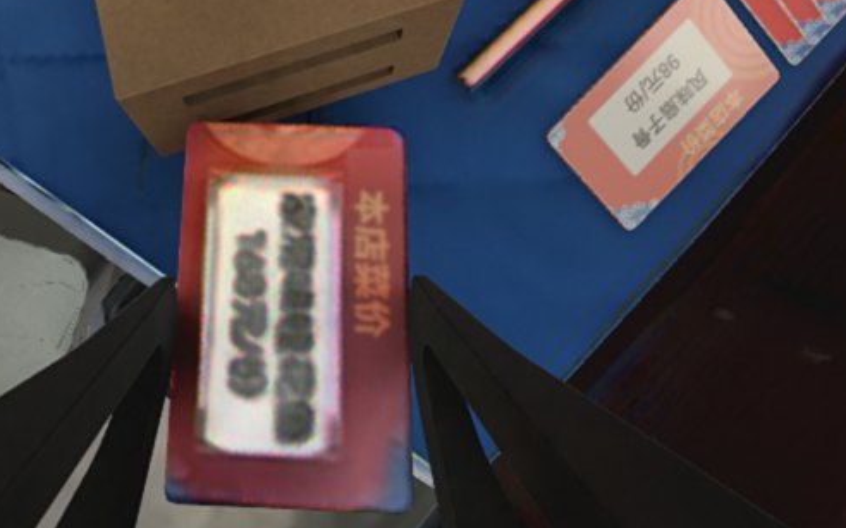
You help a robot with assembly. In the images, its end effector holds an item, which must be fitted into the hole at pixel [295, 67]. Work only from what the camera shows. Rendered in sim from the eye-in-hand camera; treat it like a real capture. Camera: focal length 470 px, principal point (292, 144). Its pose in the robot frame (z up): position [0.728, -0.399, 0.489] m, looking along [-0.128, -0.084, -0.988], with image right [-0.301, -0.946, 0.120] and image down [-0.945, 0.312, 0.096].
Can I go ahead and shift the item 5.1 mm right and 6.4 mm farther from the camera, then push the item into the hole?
No. That move goes the wrong way. Swing the item's tail end 22.1 deg right and 12.1 deg closer to the camera, pivoting on its leading end. Shift the item 5.1 mm right and 6.4 mm closer to the camera. Then slide it straight in.
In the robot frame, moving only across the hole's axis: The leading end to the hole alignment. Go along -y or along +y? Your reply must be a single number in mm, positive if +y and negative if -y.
-4.1
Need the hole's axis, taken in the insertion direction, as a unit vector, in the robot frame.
[0.85, 0.00, -0.53]
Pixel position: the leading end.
(296, 123)
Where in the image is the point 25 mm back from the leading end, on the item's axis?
(293, 221)
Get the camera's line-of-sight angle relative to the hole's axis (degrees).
57.2
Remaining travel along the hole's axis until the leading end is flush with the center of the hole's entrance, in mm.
11.8 mm
